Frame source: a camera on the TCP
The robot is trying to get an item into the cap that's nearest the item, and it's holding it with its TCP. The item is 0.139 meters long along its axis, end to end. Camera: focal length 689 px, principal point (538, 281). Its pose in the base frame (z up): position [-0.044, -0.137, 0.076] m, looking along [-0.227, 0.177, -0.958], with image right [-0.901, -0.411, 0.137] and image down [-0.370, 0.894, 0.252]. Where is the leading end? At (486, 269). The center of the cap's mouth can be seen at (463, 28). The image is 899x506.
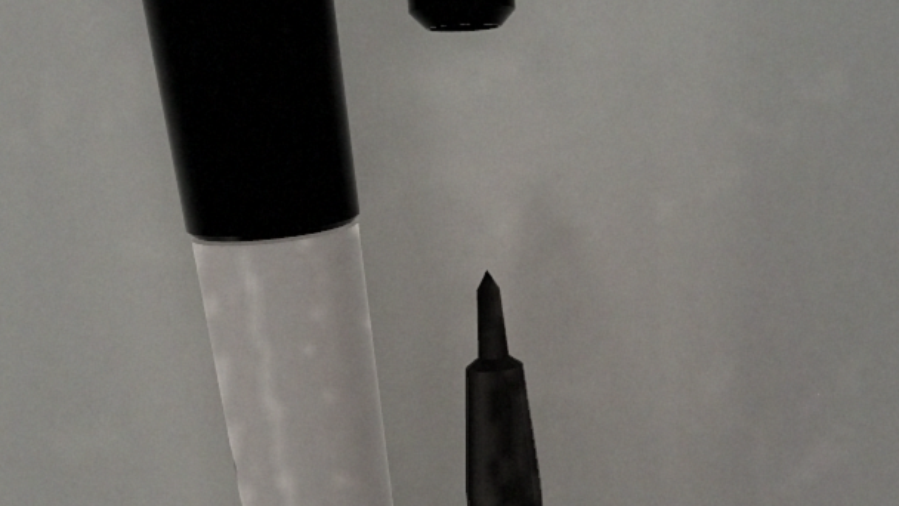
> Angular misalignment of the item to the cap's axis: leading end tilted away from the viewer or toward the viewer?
Away
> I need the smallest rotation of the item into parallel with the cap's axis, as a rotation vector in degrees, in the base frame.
[-9, -5, 0]
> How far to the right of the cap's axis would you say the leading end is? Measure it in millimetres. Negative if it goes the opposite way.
1
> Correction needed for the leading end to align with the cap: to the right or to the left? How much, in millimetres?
1 mm left
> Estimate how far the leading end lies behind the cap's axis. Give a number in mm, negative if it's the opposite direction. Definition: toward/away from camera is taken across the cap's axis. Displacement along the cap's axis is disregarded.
-2
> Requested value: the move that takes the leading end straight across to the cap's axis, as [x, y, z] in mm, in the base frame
[0.4, 0.2, -1.8]
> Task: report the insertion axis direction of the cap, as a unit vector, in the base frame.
[0.46, -0.89, 0.00]
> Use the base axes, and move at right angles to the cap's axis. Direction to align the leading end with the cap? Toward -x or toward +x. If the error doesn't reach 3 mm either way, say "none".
none
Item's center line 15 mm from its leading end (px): (498, 412)
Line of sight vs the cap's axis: 85°
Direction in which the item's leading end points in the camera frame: [-0.07, -0.99, -0.09]
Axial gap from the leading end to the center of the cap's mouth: 24 mm
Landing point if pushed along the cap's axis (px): (469, 25)
